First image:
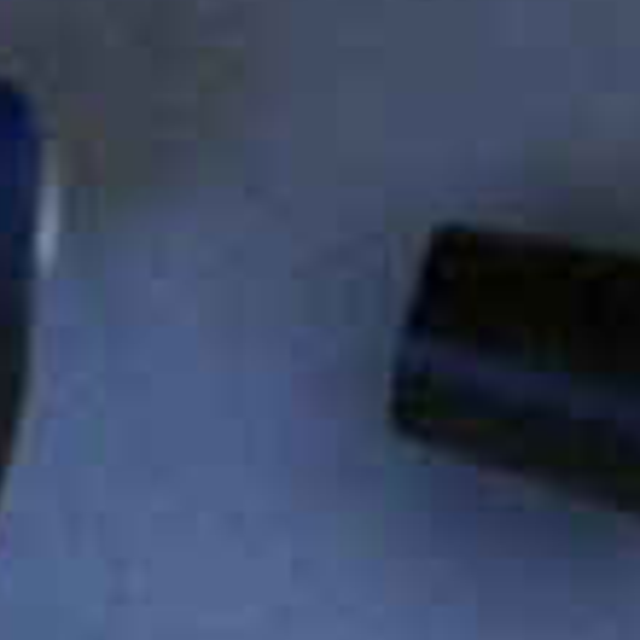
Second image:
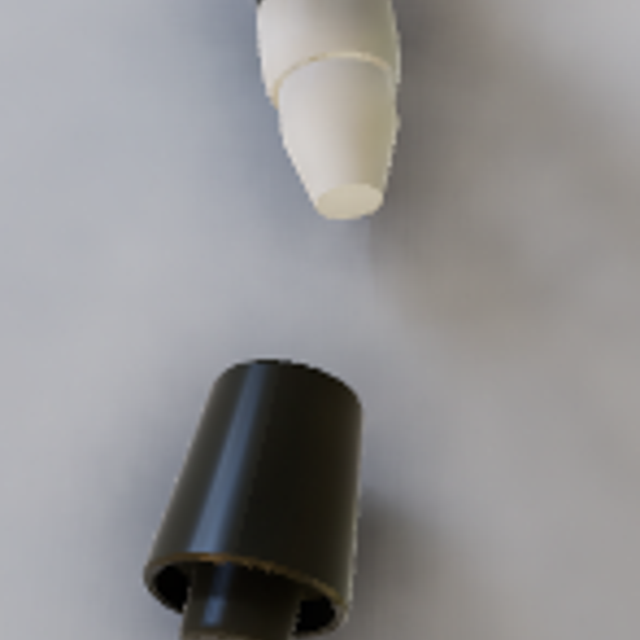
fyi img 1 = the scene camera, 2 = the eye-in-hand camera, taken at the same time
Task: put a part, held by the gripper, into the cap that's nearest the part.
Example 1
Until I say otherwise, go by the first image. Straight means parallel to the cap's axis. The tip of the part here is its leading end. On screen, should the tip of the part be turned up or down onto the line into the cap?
down
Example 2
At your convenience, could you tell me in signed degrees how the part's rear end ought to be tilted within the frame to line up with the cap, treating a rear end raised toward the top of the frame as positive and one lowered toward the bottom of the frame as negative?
+8°
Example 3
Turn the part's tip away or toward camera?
toward
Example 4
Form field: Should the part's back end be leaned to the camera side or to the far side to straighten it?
The back end should be leaned 16° to the far side.
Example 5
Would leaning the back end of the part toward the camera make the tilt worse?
Yes
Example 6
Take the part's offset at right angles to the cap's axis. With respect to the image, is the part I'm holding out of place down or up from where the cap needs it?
up
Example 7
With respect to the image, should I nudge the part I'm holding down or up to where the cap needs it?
down
